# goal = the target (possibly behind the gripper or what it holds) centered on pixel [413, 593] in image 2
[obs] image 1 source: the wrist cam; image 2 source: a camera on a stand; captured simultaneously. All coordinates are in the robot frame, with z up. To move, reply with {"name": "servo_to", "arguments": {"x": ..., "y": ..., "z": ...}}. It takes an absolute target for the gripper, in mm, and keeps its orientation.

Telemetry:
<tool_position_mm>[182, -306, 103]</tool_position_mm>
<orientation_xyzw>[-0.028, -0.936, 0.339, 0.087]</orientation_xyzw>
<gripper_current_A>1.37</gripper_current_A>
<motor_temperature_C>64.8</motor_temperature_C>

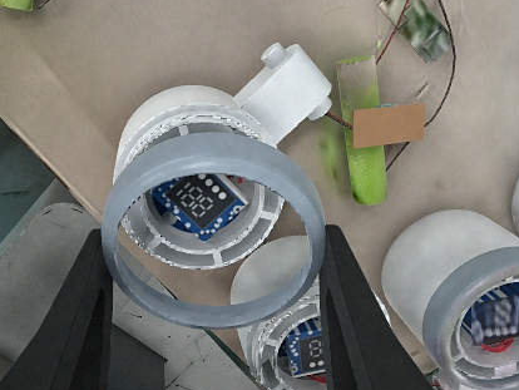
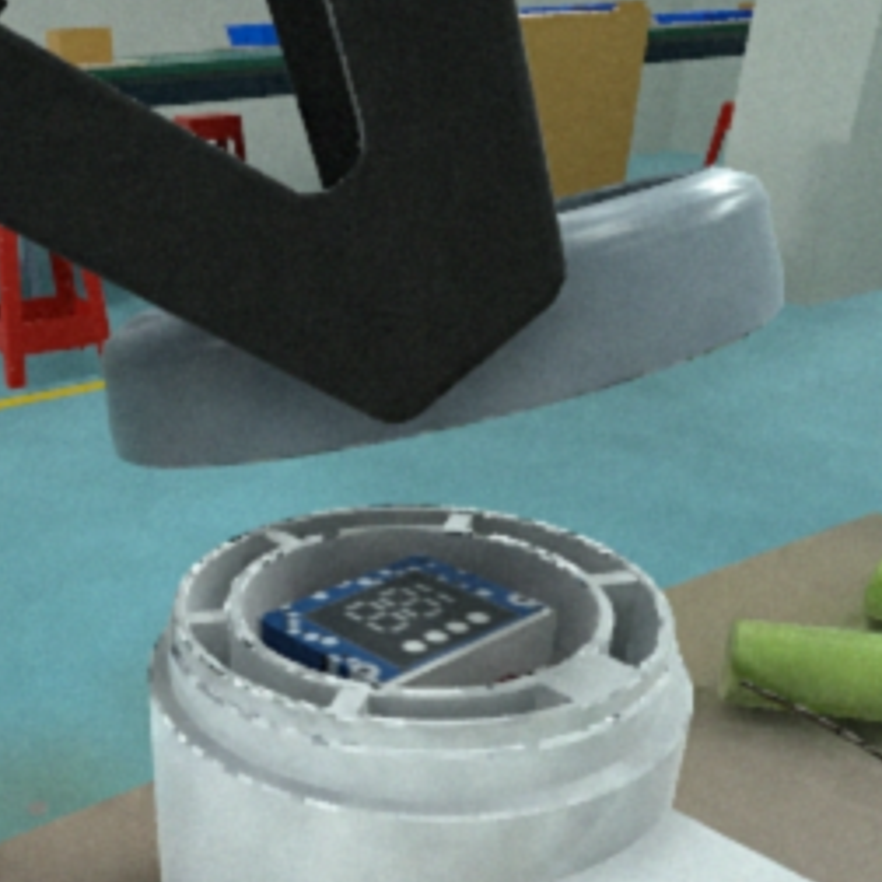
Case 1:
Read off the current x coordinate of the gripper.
182 mm
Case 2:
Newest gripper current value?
1.37 A
